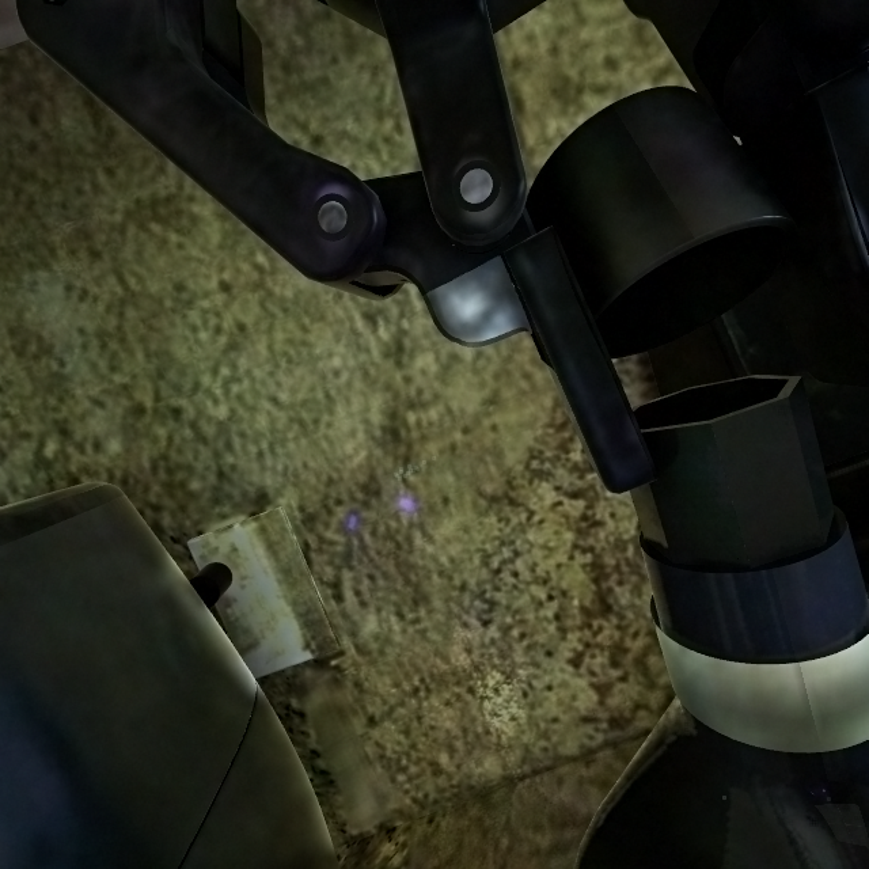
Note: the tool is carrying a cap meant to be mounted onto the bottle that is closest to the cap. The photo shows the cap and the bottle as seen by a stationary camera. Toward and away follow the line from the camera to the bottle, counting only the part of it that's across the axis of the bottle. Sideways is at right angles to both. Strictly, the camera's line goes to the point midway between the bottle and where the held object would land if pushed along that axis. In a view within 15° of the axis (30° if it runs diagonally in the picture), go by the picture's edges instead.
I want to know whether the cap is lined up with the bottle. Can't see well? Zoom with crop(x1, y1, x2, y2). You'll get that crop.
crop(429, 40, 869, 480)
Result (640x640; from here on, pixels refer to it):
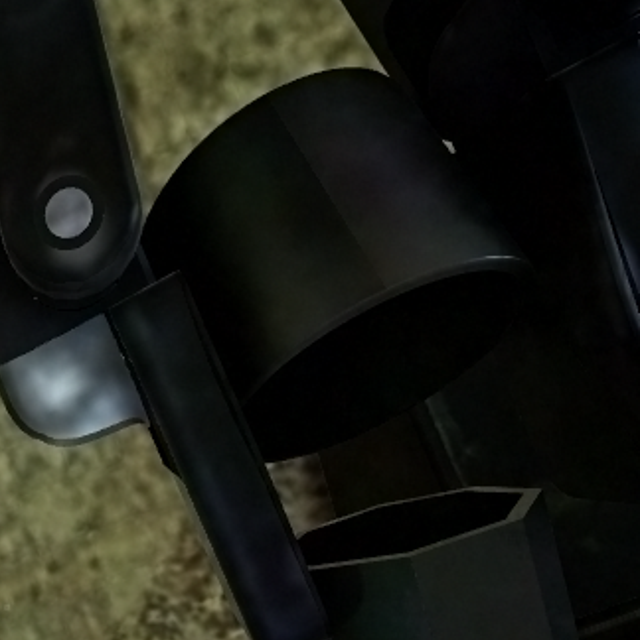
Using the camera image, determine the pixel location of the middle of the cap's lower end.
(366, 380)
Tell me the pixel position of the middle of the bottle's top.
(391, 526)
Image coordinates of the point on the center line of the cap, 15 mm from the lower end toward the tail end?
(303, 272)
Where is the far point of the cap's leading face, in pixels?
(390, 421)
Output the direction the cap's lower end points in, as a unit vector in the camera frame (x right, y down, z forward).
[0.30, 0.90, -0.33]
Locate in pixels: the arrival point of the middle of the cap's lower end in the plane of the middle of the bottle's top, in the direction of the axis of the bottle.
(404, 520)
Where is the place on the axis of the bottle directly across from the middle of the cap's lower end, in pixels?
(352, 385)
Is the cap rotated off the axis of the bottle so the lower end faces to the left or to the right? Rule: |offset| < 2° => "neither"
right
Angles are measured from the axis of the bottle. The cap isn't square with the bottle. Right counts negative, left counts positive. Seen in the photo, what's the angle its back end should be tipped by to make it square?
-12°
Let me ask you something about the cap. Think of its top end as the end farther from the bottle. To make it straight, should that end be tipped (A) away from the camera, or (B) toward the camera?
B
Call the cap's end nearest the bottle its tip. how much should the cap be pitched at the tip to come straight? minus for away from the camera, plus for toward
-24°
